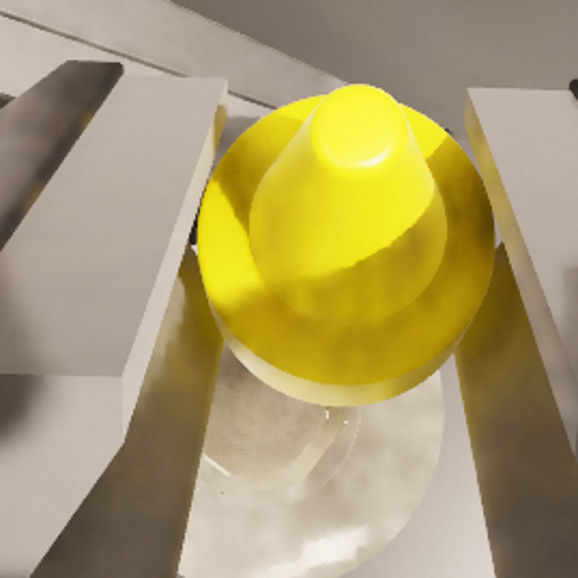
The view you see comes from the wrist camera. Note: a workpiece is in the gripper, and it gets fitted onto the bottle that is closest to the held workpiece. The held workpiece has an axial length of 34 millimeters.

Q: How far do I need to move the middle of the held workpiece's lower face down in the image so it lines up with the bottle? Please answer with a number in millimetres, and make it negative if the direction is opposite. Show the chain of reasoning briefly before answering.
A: Leading end at x=342, y=273, bottle at x=248, y=395
Gap along the axis ≈ 4.9 mm
Pushed straight on, it lands at x=341, y=280
Its miss has a component of 114.8 px up in the image
Scale that way ≈ 13.11 px/mm
Offset = 114.8 / 13.11 = 8.8 mm
Answer: 8.8
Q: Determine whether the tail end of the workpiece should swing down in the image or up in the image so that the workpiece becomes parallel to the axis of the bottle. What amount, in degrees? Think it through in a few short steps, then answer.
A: Leading end at x=342, y=273
30 mm back along its center line: x=356, y=151
If it were straight, that would be at x=354, y=212
The difference has a component of 62.1 px up in the image
At about 18.22 px/mm, that's 62.1 / 18.22 = 3.4 mm
Its tail end leans asin(3.4 / 30) = 7° that way, so its leading end points down in the image
Answer: 7° down
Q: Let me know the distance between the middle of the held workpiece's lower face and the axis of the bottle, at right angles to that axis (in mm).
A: 11.3
